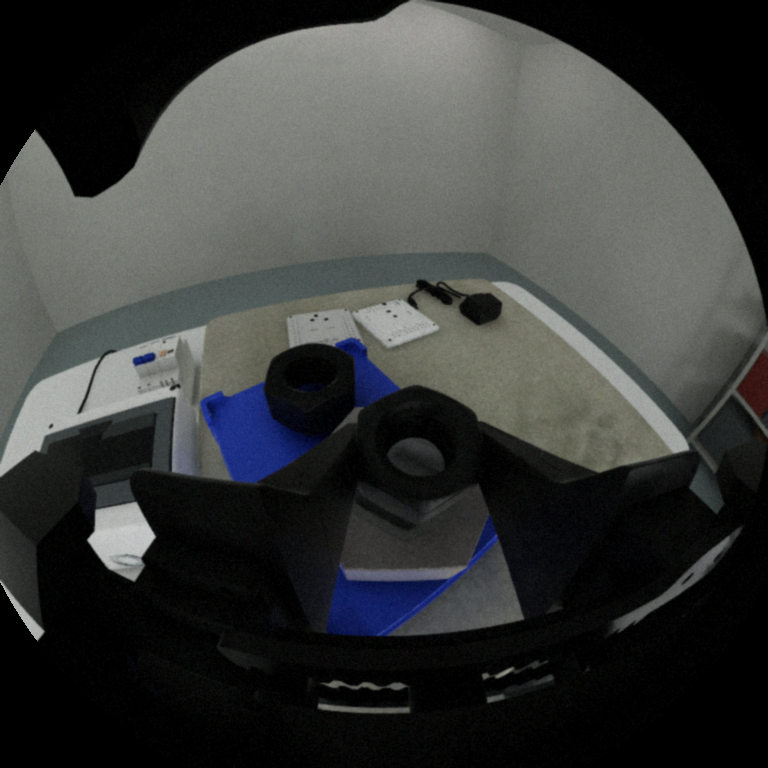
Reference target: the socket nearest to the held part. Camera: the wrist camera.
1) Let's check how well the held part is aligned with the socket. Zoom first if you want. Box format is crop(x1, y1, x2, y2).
crop(290, 370, 540, 620)
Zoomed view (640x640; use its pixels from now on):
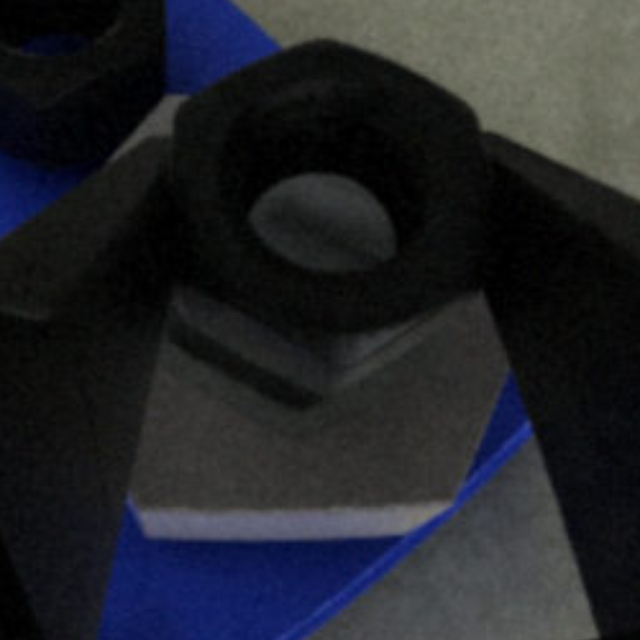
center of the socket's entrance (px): (291, 278)
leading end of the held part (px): (316, 250)
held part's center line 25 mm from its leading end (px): (334, 184)
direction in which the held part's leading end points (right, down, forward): [0.00, 0.58, 0.81]
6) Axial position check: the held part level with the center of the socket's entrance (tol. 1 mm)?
no
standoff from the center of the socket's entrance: 18.9 mm
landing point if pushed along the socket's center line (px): (300, 302)
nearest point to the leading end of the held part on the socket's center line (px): (307, 223)
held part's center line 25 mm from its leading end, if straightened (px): (345, 155)
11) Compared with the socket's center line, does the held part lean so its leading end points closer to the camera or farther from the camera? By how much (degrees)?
farther, 11 deg
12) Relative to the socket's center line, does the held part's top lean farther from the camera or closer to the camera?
closer
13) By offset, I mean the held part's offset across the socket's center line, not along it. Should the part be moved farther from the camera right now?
Yes
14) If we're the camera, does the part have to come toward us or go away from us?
away from us
